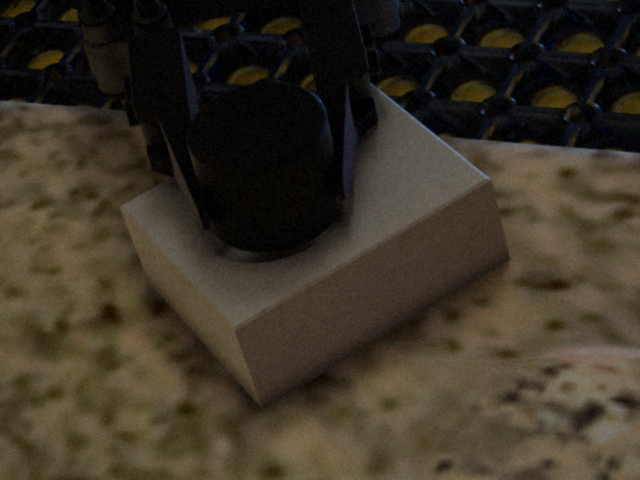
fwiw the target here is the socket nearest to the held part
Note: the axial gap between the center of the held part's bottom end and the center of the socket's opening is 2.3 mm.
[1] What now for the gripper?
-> Tilt the held part's upper end 4 deg to the left, pivoting on its bottom. Shift the held part 2.2 mm further from the camera. Then guide it straight in.
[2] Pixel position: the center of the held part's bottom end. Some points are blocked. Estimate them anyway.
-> (275, 205)
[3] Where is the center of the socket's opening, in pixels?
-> (272, 208)
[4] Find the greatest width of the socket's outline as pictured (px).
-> 157
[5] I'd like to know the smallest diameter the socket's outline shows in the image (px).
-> 97
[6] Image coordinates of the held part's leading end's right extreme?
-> (342, 187)
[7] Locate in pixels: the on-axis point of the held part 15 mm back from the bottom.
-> (263, 154)
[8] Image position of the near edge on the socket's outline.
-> (288, 257)
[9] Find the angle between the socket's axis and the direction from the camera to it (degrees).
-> 52
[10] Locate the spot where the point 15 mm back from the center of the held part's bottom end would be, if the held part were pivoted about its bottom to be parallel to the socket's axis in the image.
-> (259, 154)
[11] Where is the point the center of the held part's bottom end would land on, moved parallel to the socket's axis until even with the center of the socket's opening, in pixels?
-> (278, 213)
